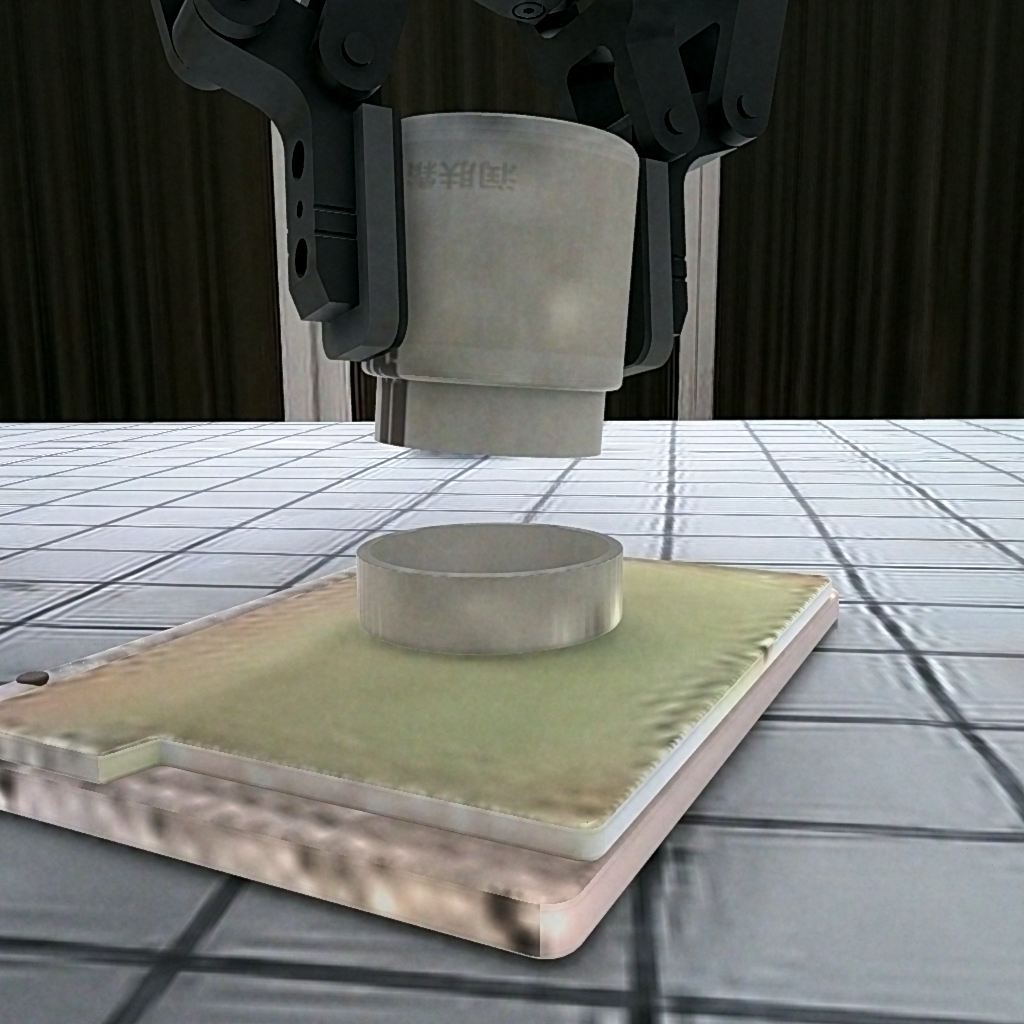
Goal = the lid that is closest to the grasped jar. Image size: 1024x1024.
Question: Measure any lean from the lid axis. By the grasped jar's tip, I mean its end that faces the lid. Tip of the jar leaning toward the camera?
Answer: Yes
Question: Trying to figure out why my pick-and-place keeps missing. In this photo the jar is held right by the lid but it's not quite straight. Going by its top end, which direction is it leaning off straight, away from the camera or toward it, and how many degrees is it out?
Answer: Away from the camera, 2°
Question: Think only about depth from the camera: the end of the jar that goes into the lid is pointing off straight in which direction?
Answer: Toward the camera
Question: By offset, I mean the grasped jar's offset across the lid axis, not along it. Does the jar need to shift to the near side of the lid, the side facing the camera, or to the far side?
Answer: near
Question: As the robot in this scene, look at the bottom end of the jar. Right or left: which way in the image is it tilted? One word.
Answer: left
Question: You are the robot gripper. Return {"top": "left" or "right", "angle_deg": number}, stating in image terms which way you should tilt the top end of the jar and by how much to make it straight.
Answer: {"top": "left", "angle_deg": 4}
